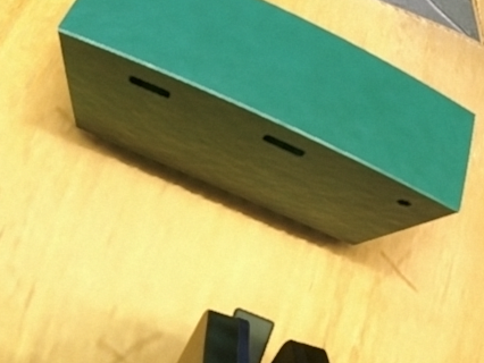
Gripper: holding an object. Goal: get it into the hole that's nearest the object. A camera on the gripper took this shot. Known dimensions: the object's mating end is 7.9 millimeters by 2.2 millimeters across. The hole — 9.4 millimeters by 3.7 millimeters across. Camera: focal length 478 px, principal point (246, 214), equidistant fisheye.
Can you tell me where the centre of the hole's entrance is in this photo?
(283, 145)

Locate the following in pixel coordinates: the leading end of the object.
(255, 314)

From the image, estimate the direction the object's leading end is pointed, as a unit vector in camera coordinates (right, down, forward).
[0.34, -0.89, 0.29]

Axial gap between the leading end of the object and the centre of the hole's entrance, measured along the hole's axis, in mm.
35 mm

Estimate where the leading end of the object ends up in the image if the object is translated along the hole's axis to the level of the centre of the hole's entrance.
(311, 150)

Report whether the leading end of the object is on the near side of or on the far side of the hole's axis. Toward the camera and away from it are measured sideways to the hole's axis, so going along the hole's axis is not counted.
near side

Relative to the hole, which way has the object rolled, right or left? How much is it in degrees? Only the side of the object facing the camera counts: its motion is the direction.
left, 4°
